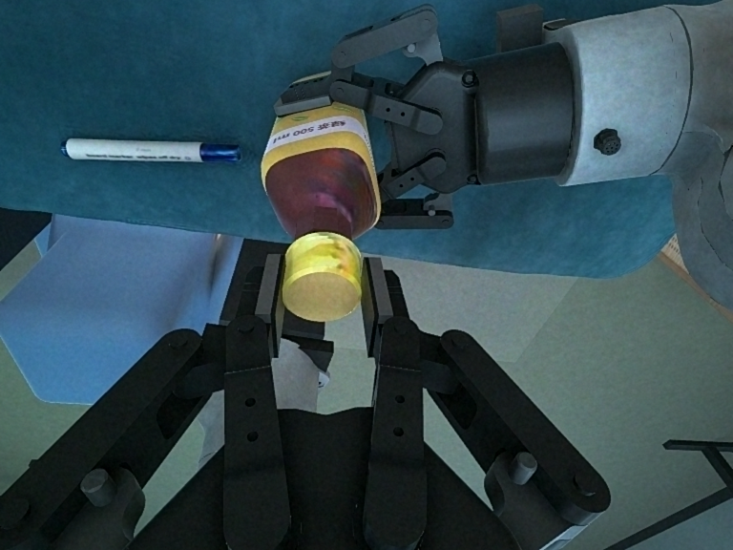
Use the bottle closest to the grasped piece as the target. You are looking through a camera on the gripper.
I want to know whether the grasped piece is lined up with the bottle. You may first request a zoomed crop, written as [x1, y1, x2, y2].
[260, 190, 390, 320]
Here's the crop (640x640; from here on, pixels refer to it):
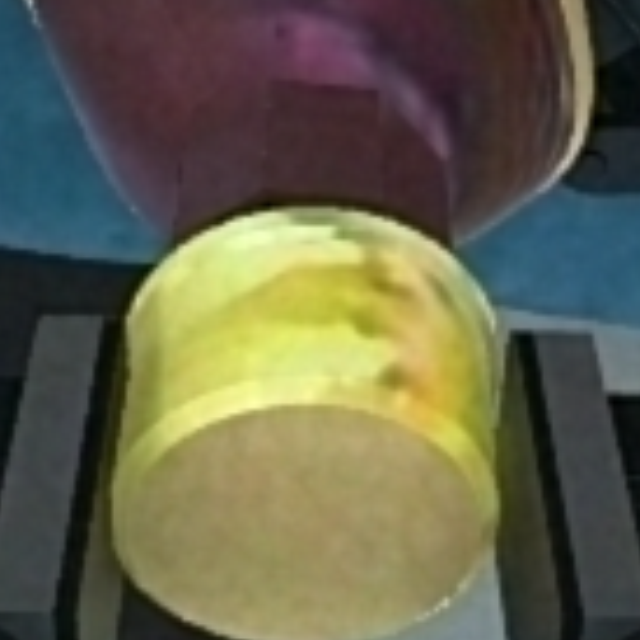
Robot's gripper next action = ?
Move the grasped piece 1.6 mm farther from the camera. Then guide it straight on.
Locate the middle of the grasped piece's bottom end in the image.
[312, 355]
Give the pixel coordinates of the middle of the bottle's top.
[309, 312]
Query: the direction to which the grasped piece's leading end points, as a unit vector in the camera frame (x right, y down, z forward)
[-0.08, -0.65, 0.75]
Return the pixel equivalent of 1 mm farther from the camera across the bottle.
8.6
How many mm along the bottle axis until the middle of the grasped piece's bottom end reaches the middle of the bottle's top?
8.5 mm
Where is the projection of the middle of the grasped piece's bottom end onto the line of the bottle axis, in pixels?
[307, 369]
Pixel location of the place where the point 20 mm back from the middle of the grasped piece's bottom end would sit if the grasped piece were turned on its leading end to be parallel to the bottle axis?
[308, 509]
